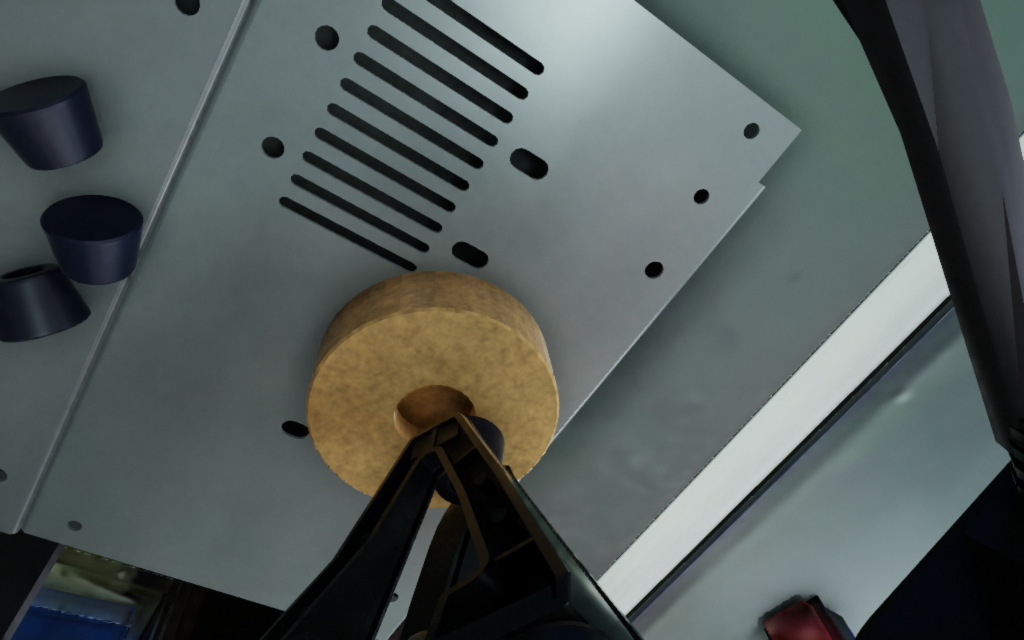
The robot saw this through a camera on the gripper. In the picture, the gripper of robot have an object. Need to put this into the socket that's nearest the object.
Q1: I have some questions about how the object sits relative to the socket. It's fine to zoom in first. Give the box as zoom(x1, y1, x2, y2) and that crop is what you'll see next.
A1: zoom(350, 290, 620, 560)
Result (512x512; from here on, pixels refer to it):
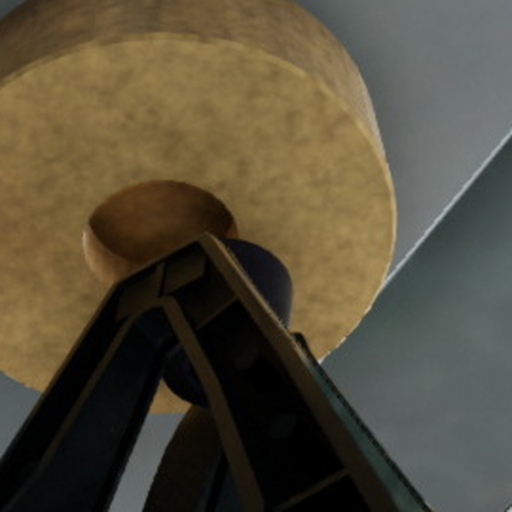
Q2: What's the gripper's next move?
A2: Move the object 7.0 mm left and 2.6 mm towards the camera. Then slide it straight in.
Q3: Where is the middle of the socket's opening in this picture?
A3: (161, 243)
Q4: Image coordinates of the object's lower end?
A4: (218, 293)
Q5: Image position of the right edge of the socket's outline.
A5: (239, 240)
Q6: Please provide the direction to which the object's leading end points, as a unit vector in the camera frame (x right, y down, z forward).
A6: [-0.08, -0.52, 0.85]
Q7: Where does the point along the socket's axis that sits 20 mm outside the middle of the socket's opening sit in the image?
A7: (161, 353)
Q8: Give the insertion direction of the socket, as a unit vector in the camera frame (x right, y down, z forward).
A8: [-0.10, -0.50, 0.86]
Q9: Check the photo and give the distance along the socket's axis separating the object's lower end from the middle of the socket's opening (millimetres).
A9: 7.1 mm
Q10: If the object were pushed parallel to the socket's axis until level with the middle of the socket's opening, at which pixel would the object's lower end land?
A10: (216, 257)
